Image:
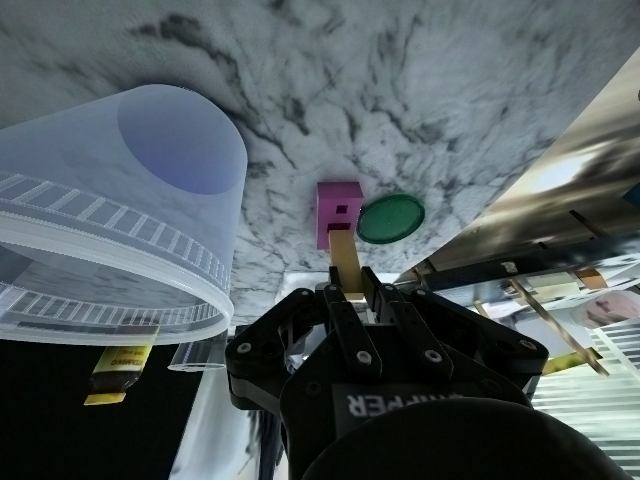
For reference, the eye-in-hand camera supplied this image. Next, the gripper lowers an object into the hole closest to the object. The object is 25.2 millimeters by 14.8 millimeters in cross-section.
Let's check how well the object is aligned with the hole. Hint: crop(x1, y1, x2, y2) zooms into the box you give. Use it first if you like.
crop(270, 220, 390, 340)
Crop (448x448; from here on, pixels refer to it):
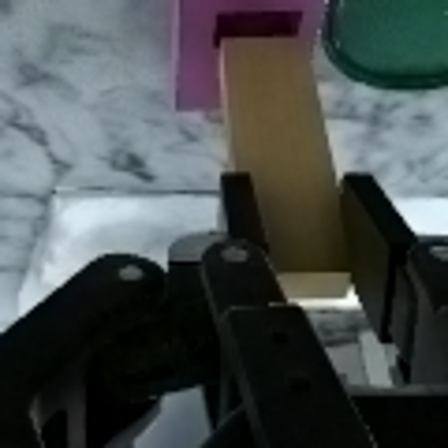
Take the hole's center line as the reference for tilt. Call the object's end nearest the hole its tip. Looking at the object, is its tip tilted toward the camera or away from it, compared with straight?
away
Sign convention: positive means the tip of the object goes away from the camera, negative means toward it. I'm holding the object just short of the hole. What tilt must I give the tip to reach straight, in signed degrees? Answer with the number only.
-3
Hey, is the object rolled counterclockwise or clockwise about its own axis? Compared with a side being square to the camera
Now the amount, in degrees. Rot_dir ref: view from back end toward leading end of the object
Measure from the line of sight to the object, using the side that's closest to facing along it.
11 degrees clockwise
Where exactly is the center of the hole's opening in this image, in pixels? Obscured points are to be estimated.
(257, 29)
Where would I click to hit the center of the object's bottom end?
(261, 53)
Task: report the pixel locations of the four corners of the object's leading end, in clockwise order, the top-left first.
(220, 37), (306, 34), (299, 68), (218, 70)
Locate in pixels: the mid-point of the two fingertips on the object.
(291, 212)
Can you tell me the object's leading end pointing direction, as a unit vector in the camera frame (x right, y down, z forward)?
[-0.04, -0.75, 0.66]
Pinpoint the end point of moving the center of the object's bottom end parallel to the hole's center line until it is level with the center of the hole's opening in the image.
(257, 33)
